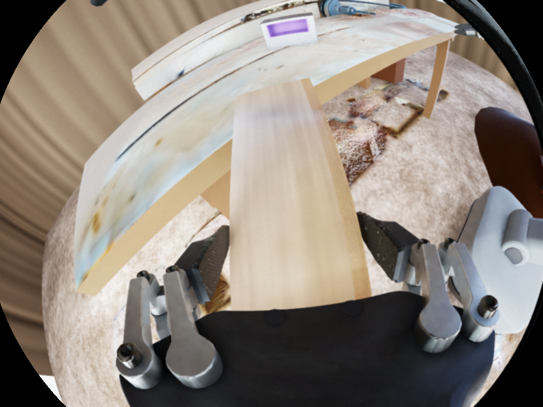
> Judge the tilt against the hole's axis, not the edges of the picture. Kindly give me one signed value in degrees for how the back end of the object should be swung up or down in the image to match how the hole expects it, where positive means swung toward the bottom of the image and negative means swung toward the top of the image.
-2°

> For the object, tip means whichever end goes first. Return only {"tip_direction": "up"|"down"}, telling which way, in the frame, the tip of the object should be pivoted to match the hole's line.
{"tip_direction": "down"}

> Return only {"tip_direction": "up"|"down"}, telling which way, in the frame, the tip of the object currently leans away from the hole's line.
{"tip_direction": "up"}

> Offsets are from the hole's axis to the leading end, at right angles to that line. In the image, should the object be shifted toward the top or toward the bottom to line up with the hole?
Toward the top

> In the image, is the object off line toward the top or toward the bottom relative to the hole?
Toward the bottom

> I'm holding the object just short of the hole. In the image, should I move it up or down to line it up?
up

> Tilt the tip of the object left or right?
Right

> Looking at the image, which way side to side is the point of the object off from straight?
Left
